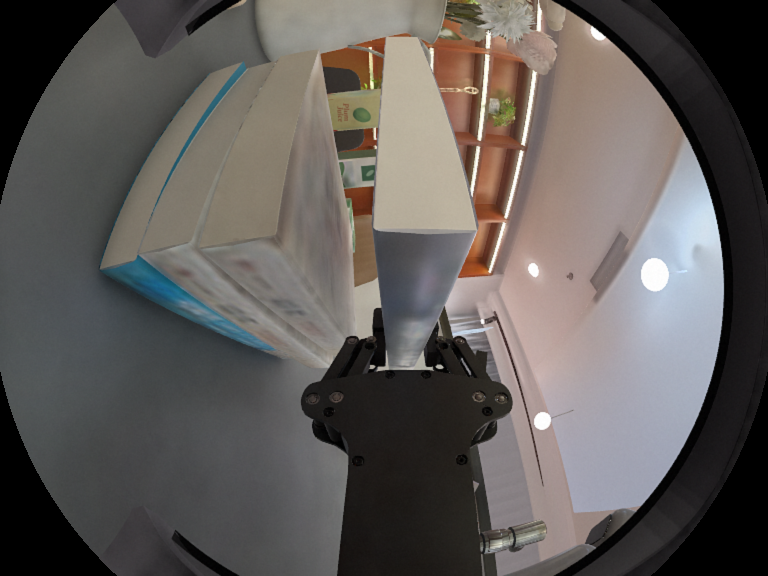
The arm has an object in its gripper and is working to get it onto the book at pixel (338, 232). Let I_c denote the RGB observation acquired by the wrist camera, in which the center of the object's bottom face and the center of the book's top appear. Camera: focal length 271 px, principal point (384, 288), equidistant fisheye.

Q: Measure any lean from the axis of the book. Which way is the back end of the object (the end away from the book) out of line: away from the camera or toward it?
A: Toward it
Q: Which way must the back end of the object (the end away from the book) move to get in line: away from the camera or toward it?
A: Away from the camera
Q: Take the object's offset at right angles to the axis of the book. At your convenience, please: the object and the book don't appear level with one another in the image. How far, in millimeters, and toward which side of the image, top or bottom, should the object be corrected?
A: Toward the top, 2.5 mm
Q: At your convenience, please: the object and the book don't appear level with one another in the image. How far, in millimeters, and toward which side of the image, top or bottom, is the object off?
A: Toward the bottom, 2.5 mm
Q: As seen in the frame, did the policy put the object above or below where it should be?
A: Below
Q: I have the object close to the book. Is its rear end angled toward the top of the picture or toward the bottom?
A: Bottom
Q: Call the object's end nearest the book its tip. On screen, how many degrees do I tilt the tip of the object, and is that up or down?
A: 4°, down
